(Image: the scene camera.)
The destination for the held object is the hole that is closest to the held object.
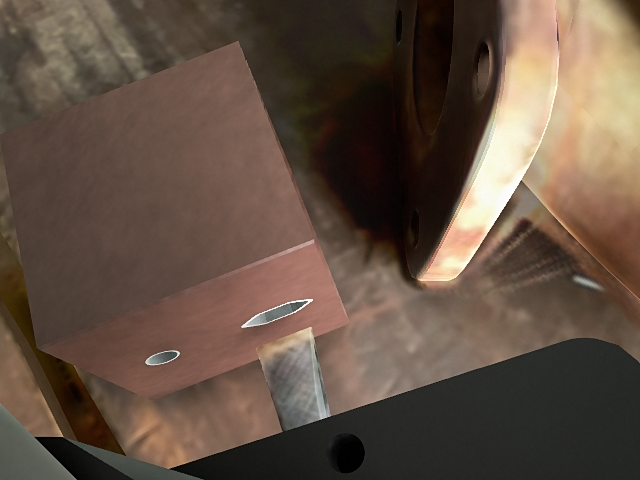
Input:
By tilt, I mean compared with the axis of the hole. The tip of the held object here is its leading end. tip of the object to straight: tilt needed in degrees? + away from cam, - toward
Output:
-7.2°
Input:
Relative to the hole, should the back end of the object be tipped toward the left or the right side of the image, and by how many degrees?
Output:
Toward the right side, 3.4 degrees
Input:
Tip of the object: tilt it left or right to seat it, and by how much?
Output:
Left by 3.4°
